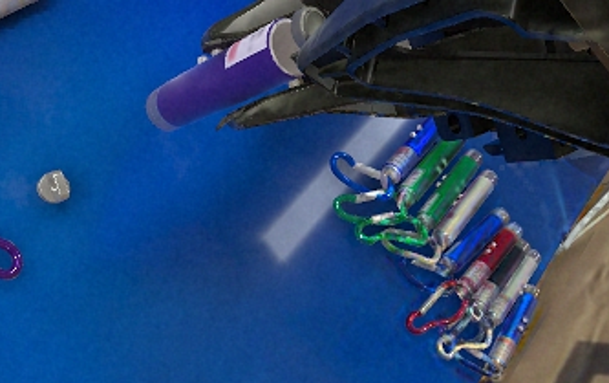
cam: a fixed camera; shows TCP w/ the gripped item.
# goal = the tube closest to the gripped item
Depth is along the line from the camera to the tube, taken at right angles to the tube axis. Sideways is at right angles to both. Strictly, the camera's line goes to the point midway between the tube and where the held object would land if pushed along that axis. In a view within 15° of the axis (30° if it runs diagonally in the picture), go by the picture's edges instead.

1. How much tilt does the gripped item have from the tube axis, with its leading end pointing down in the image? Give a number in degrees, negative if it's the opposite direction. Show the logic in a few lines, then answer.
Leading end at (305, 31)
10 mm back along its center line: (339, 18)
If it were straight, that would be at (336, 14)
The difference has a component of 4.8 px down in the image
At about 5.39 px/mm, that's 4.8 / 5.39 = 0.9 mm
Its rear end leans asin(0.9 / 10) = 5° that way, so its leading end points up in the image
Final answer: -5
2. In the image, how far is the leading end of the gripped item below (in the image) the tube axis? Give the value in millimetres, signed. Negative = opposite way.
-1.6
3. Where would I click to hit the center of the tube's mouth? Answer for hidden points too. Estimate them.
(291, 47)
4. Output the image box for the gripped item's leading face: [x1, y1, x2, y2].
[289, 9, 320, 53]
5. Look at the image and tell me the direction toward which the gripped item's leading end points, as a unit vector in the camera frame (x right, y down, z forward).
[-0.71, -0.02, 0.71]
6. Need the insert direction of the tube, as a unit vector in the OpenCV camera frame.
[-0.63, 0.02, 0.78]
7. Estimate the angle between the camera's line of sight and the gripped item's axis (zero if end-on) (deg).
47°
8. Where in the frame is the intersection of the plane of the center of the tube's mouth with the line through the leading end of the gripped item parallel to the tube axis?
(286, 42)
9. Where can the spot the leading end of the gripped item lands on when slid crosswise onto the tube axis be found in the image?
(310, 37)
